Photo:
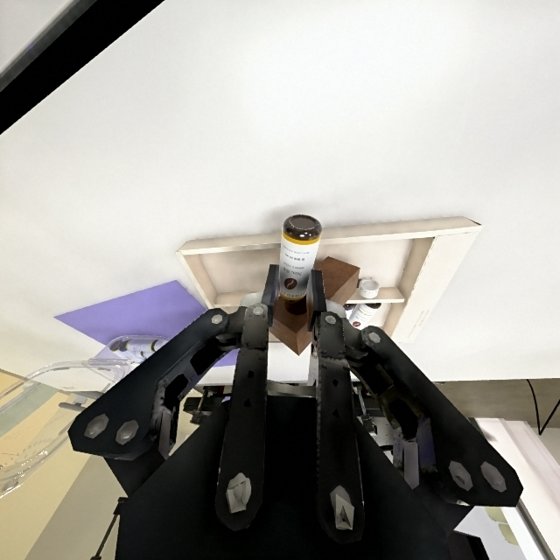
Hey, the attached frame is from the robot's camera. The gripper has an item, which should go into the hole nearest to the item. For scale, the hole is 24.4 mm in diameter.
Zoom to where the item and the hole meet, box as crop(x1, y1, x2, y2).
crop(220, 180, 390, 350)
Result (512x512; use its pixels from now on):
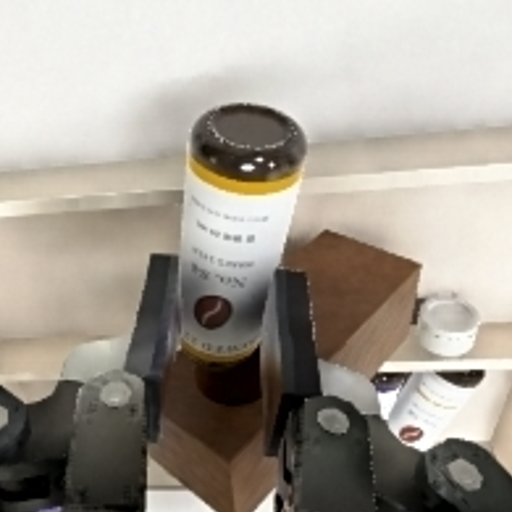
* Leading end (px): [214, 348]
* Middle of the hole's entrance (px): [235, 372]
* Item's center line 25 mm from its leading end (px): [224, 287]
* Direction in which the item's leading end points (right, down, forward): [-0.06, 0.68, 0.73]
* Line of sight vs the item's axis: 39°
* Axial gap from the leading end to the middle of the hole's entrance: 8.8 mm
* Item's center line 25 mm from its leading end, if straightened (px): [206, 280]
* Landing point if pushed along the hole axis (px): [217, 369]
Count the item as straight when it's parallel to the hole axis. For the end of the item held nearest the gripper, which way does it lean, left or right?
right
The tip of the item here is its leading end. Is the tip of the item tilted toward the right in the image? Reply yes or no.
no
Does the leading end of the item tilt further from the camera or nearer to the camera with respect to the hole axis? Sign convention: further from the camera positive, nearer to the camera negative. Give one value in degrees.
+7
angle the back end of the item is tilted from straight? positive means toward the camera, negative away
+7°
